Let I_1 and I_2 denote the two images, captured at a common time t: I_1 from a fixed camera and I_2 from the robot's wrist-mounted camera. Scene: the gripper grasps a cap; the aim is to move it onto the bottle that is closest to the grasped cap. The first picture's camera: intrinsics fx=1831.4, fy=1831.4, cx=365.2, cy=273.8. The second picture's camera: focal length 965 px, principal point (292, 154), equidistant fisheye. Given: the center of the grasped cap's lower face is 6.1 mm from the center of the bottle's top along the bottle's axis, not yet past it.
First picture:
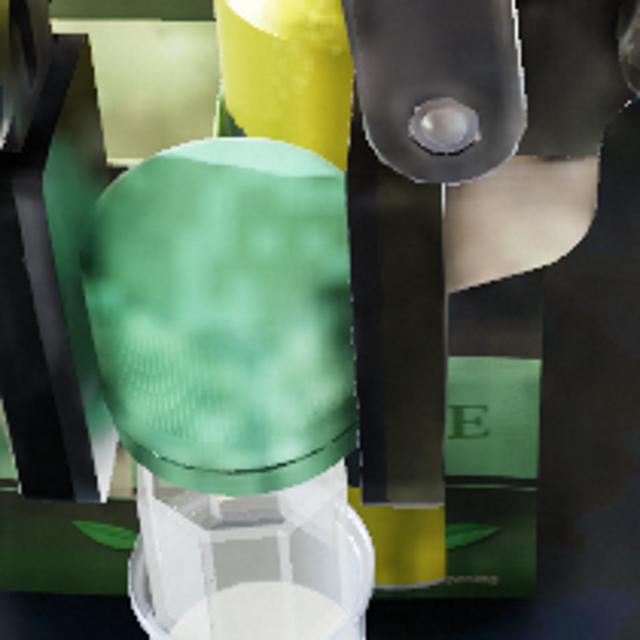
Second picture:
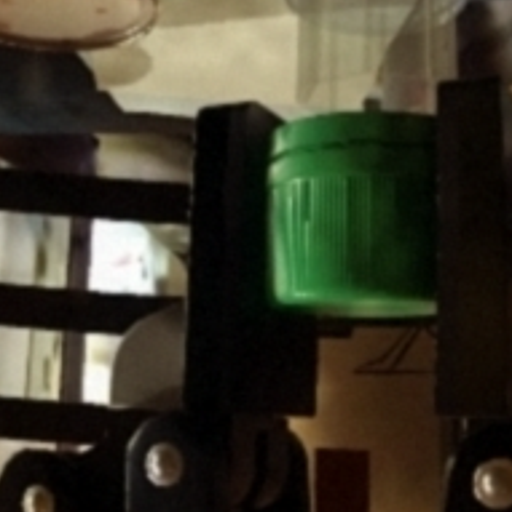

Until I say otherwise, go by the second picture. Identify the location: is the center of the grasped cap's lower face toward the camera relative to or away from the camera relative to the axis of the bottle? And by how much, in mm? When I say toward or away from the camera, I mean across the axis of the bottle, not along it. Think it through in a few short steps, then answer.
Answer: The second picture: leading end at (372, 138), bottle at (376, 100)
The first picture: leading end at (246, 392), bottle at (240, 461)
Let g be the gap along the axis, d the offset away from the second picture's camera, and s the offset to the right in the second picture
s ≈ -0.5 mm
In the second picture it looks 4.7 mm out along the axis: 0.94 g + 0.35 d = 4.7
In the first picture it looks 6.3 mm out along the axis: 0.7 g - 0.61 d - 0.38 s = 6.3
Solving: g = 6.1 mm, d = -3.0 mm
=> toward, 3.0 mm
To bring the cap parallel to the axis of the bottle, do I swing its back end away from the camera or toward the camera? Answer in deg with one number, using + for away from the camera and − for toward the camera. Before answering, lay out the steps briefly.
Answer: Leading end at (372, 138)
20 mm back along its center line: (372, 300)
If it were straight, that would be at (369, 299)
The difference has a component of 1.6 px away from the camera
At about 1.28 px/mm, that's 1.6 / 1.28 = 1.2 mm
Its back end leans asin(1.2 / 20) = 3° that way, so its leading end points toward the camera
=> -3
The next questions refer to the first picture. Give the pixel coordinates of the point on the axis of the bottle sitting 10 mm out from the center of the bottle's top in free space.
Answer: (232, 384)
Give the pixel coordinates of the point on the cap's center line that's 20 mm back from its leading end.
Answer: (226, 234)
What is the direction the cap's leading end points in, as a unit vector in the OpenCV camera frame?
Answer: [0.04, 0.72, 0.69]
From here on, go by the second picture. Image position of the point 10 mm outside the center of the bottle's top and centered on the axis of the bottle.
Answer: (375, 175)
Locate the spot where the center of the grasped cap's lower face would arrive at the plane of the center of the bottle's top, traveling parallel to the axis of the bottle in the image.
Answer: (372, 92)
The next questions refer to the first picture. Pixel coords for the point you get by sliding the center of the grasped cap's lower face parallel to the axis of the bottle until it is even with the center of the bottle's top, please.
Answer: (250, 439)
